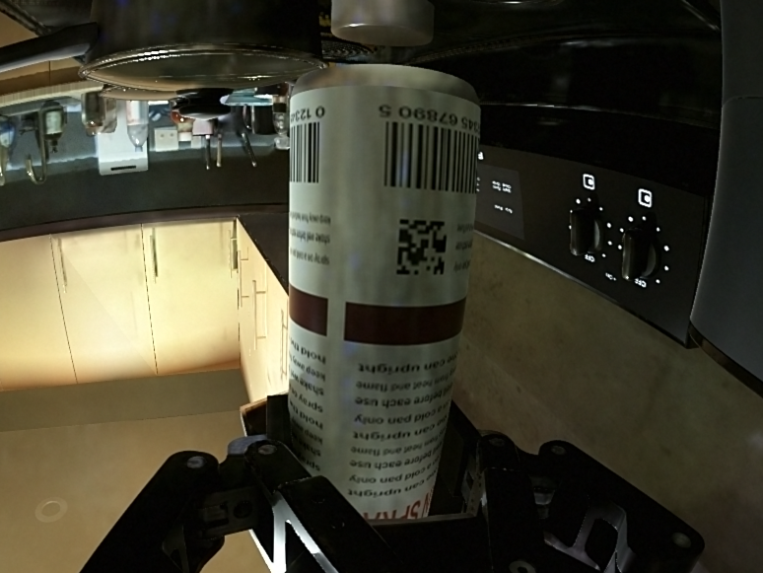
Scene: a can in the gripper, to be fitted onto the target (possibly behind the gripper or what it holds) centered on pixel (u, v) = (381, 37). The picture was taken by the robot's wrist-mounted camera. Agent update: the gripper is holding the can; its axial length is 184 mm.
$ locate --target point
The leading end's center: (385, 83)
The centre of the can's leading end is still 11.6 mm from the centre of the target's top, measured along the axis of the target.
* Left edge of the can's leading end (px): (296, 82)
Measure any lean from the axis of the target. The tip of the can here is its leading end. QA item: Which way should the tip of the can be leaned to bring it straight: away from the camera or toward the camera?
The tip should be leaned 5° toward the camera.
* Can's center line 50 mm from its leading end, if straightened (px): (375, 249)
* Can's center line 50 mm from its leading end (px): (380, 253)
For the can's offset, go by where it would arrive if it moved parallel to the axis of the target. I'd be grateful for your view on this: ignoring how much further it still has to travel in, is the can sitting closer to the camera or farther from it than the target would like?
farther
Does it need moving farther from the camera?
No.
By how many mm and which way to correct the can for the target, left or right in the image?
1.5 mm left
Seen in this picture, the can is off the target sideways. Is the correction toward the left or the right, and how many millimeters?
Toward the left, 1.5 mm
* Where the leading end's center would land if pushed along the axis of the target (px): (387, 45)
